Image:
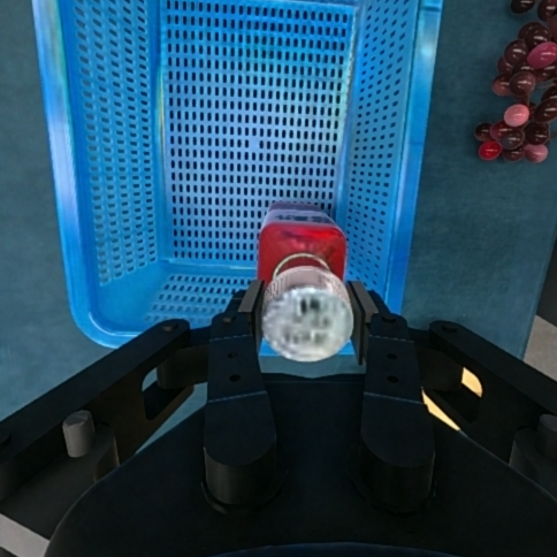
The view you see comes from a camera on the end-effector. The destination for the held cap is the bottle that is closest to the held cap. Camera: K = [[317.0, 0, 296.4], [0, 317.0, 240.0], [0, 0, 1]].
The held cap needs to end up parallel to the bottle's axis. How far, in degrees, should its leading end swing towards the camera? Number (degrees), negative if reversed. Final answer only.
-8.6
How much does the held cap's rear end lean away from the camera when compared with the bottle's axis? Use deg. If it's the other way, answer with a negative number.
8.6
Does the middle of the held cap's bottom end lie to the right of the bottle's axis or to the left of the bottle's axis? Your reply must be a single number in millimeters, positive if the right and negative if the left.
0.0
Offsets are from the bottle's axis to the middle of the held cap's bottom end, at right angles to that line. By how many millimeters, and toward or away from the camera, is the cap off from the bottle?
3.5 mm toward the camera.
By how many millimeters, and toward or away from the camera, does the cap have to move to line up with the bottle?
3.5 mm away from the camera.
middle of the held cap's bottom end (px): (306, 304)
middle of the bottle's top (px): (304, 295)
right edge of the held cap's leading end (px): (348, 299)
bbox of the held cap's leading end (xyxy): [263, 266, 348, 338]
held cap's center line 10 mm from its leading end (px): (306, 317)
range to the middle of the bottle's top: 16.9 cm
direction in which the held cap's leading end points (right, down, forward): [0.00, -0.38, 0.93]
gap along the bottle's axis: 18.4 mm
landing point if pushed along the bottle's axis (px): (303, 289)
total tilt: 9.3°
